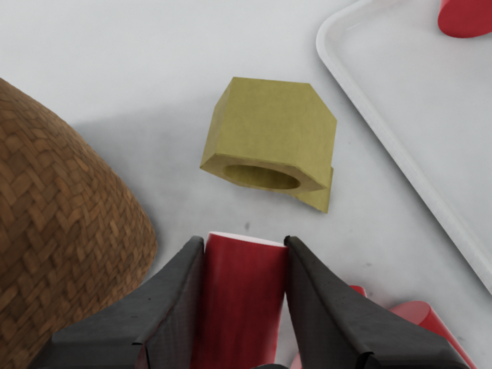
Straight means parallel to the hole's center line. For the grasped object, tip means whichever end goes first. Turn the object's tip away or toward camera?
away
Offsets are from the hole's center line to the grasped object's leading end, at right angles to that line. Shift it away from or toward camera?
Away
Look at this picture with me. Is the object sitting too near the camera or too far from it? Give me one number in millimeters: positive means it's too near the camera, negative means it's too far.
+7.0 mm
